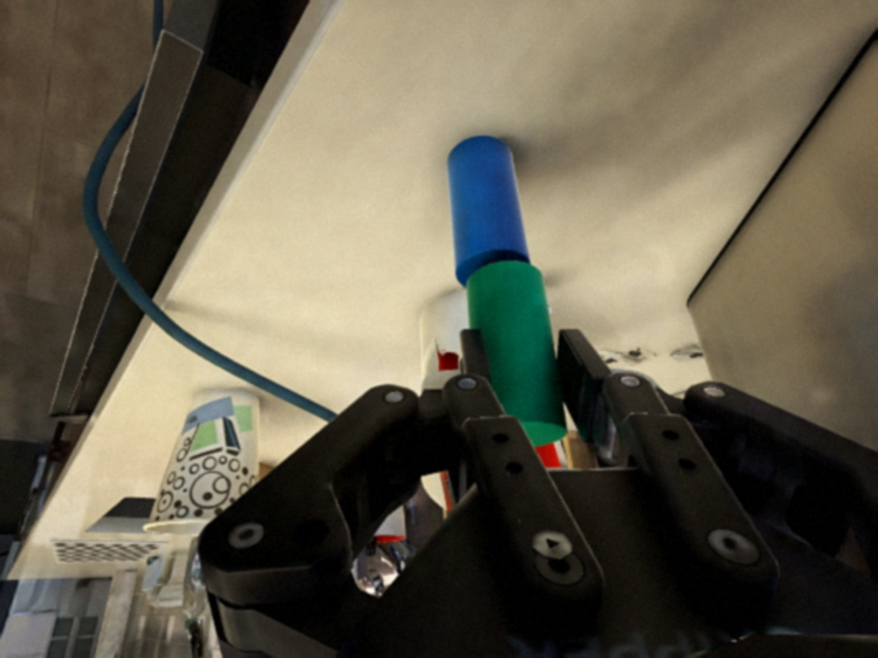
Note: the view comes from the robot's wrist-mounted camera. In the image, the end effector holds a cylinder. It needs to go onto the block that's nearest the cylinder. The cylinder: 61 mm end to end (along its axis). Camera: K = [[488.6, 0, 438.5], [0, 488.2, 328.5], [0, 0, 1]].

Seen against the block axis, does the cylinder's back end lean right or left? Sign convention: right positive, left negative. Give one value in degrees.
-1
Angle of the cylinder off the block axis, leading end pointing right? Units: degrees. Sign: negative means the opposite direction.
1
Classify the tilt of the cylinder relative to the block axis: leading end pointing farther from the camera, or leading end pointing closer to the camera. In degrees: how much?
0°
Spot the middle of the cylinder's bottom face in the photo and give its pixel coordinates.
(504, 282)
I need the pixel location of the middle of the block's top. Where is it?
(493, 272)
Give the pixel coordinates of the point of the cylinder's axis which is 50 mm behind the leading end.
(518, 406)
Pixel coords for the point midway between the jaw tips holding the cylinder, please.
(514, 356)
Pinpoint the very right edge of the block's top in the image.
(531, 267)
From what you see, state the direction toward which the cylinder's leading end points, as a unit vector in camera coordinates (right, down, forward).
[-0.03, -0.88, 0.48]
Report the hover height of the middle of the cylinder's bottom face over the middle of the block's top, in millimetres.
5.3 mm
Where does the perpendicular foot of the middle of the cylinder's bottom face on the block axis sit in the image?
(494, 283)
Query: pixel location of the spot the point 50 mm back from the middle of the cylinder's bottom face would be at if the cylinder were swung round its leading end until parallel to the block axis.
(521, 406)
